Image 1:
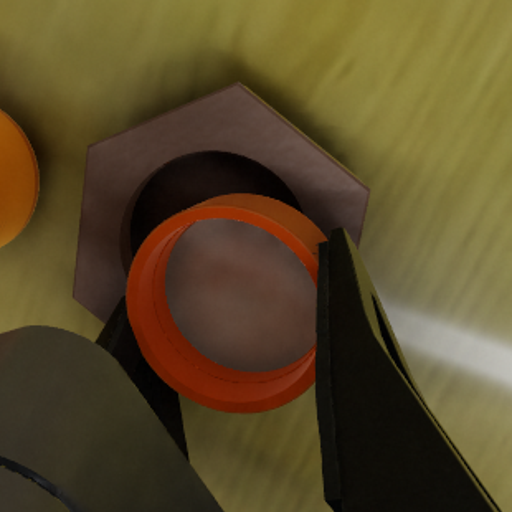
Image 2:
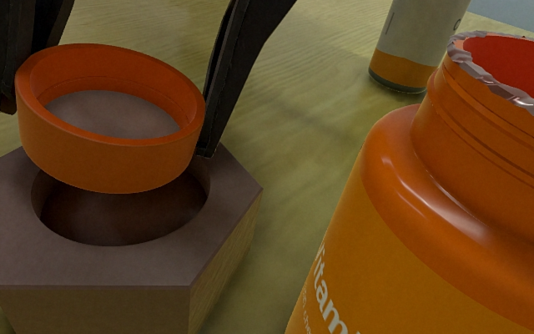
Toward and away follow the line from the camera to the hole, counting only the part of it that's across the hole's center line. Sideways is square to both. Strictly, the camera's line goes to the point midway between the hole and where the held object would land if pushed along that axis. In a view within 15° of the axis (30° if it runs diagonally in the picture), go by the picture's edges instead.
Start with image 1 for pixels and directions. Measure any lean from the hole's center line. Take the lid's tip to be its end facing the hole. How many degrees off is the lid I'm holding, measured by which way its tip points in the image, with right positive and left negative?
12°

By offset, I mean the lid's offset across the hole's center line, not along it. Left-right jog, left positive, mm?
10 mm

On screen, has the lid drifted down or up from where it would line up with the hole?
Down

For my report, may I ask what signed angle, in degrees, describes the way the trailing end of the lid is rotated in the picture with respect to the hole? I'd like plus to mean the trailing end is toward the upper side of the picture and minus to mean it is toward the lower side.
-2°
